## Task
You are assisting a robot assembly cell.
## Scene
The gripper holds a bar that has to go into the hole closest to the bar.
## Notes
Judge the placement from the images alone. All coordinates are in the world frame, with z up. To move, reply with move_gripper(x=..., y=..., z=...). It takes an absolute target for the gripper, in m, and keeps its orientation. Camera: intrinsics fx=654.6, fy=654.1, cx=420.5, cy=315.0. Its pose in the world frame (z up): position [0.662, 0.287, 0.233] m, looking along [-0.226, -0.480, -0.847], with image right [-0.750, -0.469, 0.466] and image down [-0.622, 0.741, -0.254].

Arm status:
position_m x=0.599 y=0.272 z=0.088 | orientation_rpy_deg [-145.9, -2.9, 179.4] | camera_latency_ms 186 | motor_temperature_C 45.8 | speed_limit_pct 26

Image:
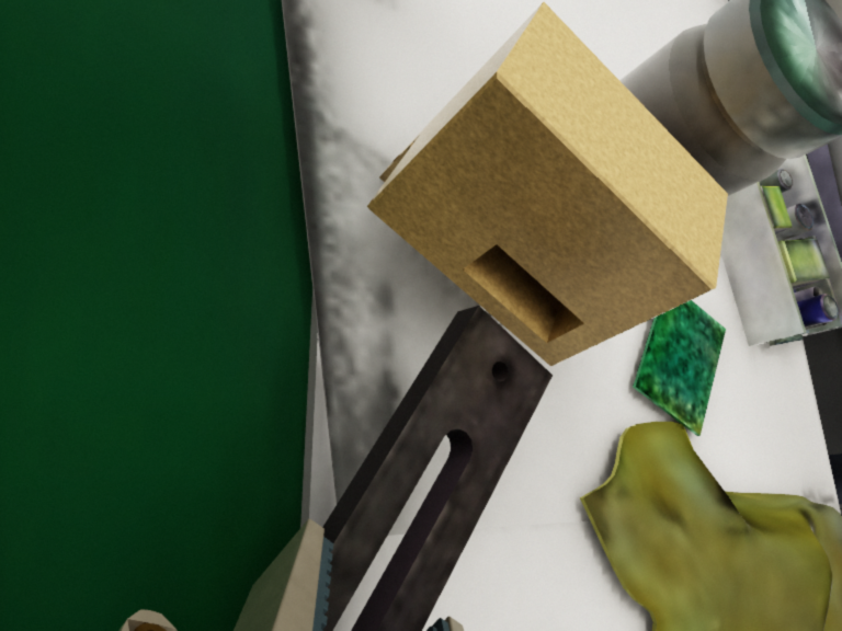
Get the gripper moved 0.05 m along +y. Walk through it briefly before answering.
Now at x=0.599 y=0.272 z=0.088
Move by x=0.000 y=0.050 z=0.000
x: 0.599 + 0.000 = 0.599
y: 0.272 + 0.050 = 0.322
z: 0.088 + 0.000 = 0.088
=> move_gripper(x=0.599, y=0.322, z=0.088)
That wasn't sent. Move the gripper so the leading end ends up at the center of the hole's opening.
move_gripper(x=0.599, y=0.253, z=0.084)
